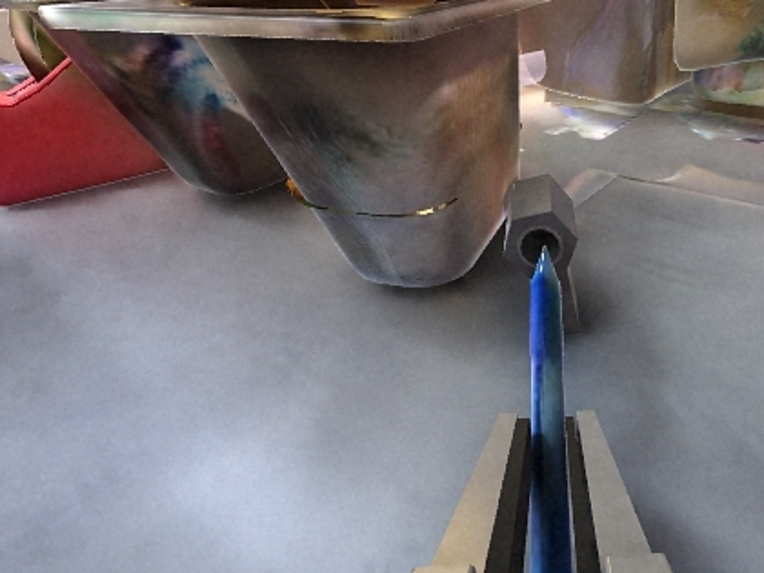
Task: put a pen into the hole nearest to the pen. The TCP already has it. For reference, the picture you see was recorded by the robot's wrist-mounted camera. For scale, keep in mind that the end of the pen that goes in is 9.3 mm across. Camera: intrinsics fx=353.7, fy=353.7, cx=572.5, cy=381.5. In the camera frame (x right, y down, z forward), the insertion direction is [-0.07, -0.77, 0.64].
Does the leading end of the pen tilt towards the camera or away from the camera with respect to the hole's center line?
Towards
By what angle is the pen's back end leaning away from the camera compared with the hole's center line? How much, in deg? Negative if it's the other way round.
11
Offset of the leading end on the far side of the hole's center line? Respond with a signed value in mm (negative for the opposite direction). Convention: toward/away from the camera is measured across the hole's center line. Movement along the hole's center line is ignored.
-2.3
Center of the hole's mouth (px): (540, 248)
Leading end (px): (544, 246)
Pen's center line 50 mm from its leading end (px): (548, 370)
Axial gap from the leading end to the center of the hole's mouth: 2.7 mm
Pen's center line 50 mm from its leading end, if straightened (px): (548, 348)
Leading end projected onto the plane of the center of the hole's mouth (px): (544, 242)
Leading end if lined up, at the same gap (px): (540, 252)
